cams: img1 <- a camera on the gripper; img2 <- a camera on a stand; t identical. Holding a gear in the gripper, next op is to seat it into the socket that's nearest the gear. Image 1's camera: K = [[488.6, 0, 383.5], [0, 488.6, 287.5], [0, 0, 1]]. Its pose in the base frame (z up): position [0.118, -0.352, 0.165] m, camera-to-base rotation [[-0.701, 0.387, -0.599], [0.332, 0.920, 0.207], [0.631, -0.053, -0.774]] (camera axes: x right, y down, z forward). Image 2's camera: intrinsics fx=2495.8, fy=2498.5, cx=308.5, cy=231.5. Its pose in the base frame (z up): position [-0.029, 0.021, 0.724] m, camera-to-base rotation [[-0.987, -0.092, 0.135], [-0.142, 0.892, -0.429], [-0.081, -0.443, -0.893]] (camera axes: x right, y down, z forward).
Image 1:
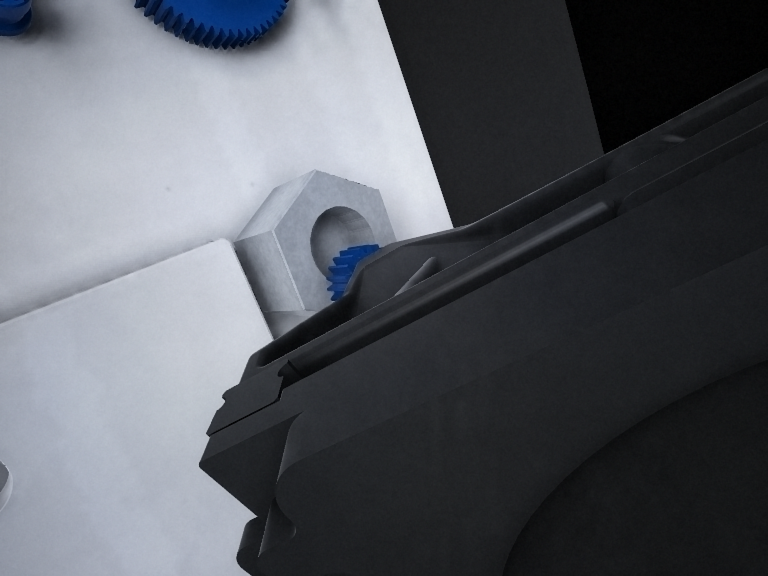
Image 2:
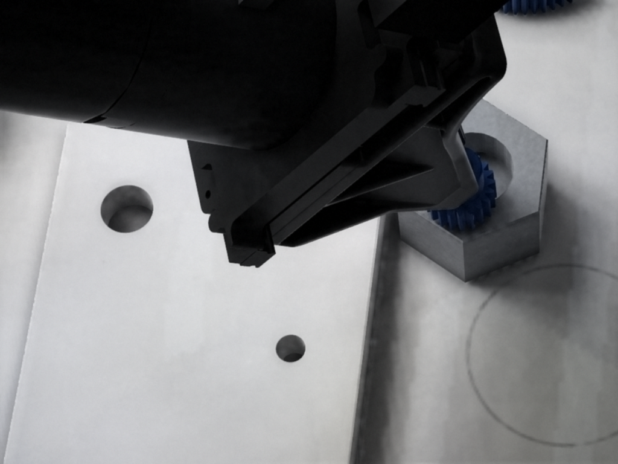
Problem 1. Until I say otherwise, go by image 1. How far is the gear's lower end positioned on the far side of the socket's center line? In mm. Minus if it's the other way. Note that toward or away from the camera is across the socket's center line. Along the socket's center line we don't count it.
0.6

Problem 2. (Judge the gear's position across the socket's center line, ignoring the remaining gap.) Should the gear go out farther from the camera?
No
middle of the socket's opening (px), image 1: (344, 245)
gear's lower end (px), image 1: (355, 281)
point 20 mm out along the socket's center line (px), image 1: (383, 237)
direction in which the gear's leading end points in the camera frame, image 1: [-0.62, 0.02, 0.79]
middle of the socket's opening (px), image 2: (472, 168)
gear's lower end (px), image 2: (460, 198)
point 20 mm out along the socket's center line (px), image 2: (470, 138)
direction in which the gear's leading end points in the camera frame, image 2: [0.11, 0.42, 0.90]
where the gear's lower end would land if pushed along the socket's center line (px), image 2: (460, 201)
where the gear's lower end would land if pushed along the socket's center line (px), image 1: (352, 281)

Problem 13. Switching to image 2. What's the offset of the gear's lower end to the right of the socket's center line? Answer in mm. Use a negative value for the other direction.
-4.1
